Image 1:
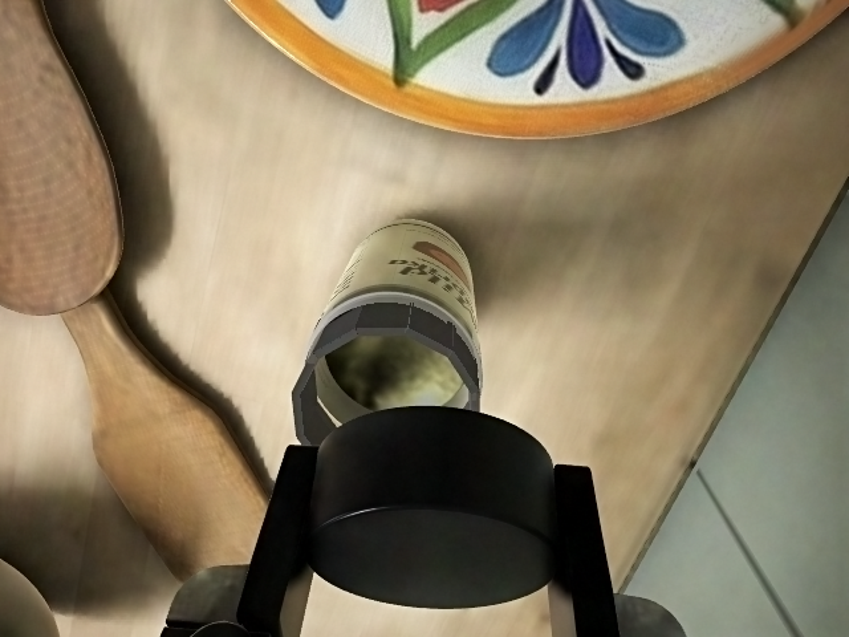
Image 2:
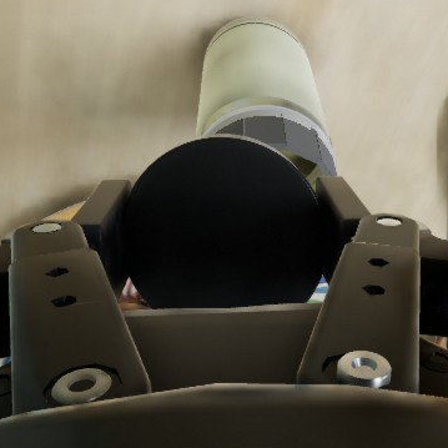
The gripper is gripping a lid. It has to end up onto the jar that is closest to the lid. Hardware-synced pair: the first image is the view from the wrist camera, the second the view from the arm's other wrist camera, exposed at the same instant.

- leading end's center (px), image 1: [434, 472]
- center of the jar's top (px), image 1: [385, 414]
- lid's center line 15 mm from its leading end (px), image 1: [432, 541]
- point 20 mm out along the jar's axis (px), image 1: [376, 463]
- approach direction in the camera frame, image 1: [0.04, -0.35, 0.94]
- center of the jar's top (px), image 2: [268, 207]
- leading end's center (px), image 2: [228, 227]
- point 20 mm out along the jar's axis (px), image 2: [272, 251]
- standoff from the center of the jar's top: 15.1 mm
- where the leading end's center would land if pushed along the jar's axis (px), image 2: [228, 194]
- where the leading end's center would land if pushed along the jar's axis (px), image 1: [436, 435]
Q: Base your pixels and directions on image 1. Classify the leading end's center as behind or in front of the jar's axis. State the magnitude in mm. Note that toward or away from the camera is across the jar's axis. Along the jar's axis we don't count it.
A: 3.8 mm behind
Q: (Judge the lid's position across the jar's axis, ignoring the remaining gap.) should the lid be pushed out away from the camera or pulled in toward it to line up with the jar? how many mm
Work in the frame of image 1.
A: pulled in toward the camera, 3.8 mm
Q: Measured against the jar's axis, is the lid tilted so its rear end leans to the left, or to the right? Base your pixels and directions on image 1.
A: right
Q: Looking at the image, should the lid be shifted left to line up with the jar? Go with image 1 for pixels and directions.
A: Yes
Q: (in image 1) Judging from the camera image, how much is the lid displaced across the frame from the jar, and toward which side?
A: 12.1 mm toward the right
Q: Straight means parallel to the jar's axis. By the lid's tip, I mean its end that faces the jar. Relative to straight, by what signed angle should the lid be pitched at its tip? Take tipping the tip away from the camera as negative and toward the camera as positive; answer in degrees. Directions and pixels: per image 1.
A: -27°
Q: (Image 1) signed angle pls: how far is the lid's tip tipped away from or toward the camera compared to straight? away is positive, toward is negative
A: -27°
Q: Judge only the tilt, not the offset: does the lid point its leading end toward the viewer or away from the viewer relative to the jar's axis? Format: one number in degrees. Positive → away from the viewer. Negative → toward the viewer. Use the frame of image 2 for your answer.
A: 27
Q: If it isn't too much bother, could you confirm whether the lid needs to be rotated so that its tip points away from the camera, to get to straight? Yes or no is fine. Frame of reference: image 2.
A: No
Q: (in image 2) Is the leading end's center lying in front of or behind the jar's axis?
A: in front
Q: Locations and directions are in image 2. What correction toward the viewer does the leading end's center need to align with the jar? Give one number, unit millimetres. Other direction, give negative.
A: -5.1
